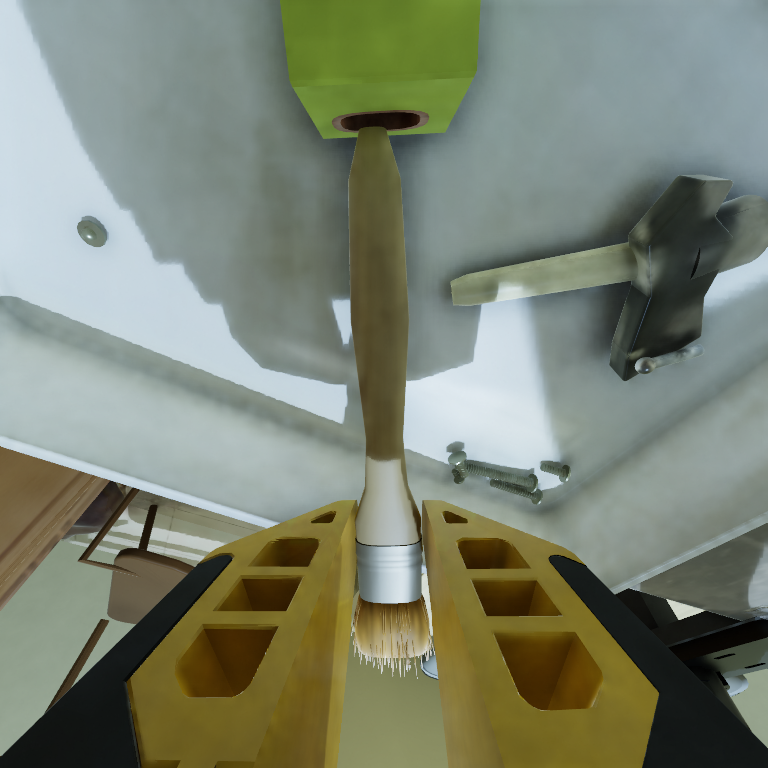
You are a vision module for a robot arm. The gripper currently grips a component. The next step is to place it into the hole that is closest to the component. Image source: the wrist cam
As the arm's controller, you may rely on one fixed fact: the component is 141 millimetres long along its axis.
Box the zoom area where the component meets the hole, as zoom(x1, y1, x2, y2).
zoom(200, 70, 470, 340)
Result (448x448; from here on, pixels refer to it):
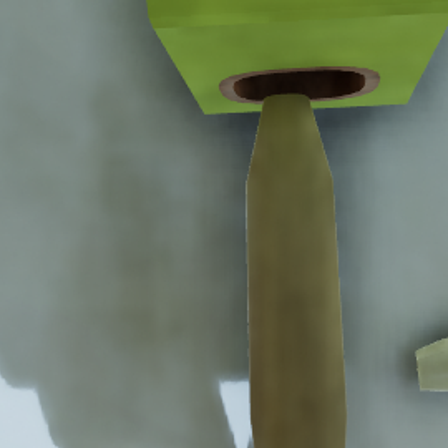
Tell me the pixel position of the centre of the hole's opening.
(299, 86)
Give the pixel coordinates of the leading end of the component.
(286, 101)
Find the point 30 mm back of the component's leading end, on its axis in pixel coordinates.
(297, 382)
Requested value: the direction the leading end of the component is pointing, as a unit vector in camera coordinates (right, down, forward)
[-0.04, -0.95, -0.32]
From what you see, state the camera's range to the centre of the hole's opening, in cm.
7.9 cm
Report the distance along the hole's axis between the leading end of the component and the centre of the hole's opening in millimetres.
2.0 mm
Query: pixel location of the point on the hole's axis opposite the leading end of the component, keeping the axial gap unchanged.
(300, 108)
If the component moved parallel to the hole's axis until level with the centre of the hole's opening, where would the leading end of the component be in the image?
(285, 79)
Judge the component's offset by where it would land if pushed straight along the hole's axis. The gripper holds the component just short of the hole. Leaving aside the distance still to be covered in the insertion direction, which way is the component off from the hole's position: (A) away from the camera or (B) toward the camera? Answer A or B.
B
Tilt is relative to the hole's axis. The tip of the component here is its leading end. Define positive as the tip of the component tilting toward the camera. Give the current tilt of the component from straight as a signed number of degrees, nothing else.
-4
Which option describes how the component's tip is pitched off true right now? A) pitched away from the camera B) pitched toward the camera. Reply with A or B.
A
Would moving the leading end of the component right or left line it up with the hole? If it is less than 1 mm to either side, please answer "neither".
Right
